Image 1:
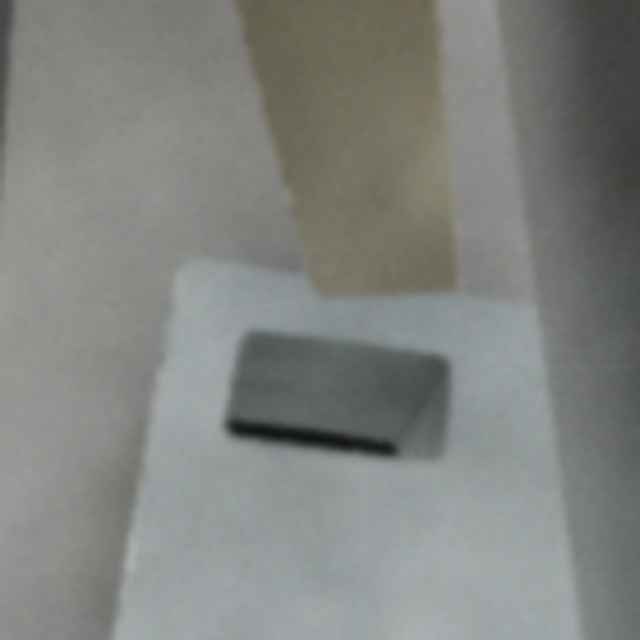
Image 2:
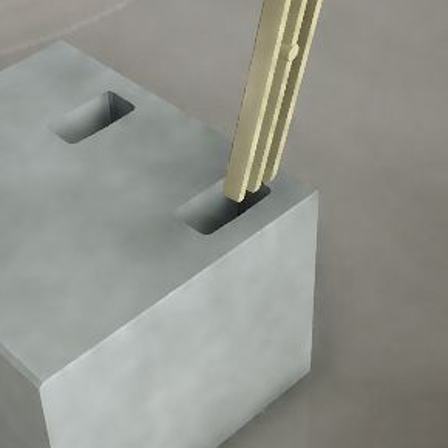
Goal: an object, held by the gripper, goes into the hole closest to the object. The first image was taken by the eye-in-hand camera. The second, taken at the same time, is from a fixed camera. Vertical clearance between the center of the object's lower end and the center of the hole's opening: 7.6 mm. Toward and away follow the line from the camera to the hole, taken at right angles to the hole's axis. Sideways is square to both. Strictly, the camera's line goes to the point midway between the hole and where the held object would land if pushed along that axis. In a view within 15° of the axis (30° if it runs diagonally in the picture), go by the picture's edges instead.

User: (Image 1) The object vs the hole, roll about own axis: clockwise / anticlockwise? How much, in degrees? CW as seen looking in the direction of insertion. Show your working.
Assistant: Across its leading end, its midline runs from (312, 278) to (462, 268)
Matched to the hole, that would run from (313, 268) to (462, 278)
So it's rolled about 8° anticlockwise
So: Anticlockwise, 8 deg
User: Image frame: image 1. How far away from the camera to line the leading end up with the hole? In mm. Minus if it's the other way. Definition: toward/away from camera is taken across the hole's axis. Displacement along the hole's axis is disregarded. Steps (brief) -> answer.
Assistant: Image 1: leading end at (387, 274), hole at (340, 394)
Image 2: leading end at (248, 187), hole at (223, 201)
Let g be the gap along the axis, d the offset away from image 1's camera, and s the offset to the right in image 1
s ≈ -0.5 mm
In image 1 it looks 8.5 mm out along the axis: 0.27 g + 0.96 d + 0.01 s = 8.5
In image 2 it looks 2.0 mm out along the axis: 0.75 g - 0.58 d - 0.3 s = 2.0
Solving: g = 7.7 mm, d = 6.7 mm
So: -6.7
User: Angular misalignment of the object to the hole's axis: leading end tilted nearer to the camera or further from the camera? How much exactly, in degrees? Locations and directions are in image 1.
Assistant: Nearer, 1 deg
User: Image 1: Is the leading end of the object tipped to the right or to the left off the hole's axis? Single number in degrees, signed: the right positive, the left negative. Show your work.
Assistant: Leading end at (387, 274)
30 mm back along its center line: (349, 59)
If it were straight, that would be at (459, 112)
The difference has a component of 123.0 px to the left
At about 18.61 px/mm, that's 123.0 / 18.61 = 6.6 mm
Its tail end leans asin(6.6 / 30) = 13° that way, so its leading end points to the right
So: 13
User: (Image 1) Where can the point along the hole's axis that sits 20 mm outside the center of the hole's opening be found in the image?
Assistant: (378, 314)
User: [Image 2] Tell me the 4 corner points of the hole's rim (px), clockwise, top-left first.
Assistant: (169, 213), (238, 168), (275, 190), (206, 238)
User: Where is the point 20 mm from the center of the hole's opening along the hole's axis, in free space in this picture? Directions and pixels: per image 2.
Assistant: (220, 92)
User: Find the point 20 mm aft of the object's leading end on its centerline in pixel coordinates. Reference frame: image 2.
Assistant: (279, 64)
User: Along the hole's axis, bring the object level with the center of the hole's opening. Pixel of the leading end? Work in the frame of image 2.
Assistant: (248, 227)
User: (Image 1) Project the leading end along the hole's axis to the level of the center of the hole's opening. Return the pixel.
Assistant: (373, 306)
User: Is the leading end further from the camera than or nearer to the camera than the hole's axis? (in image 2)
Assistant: Nearer
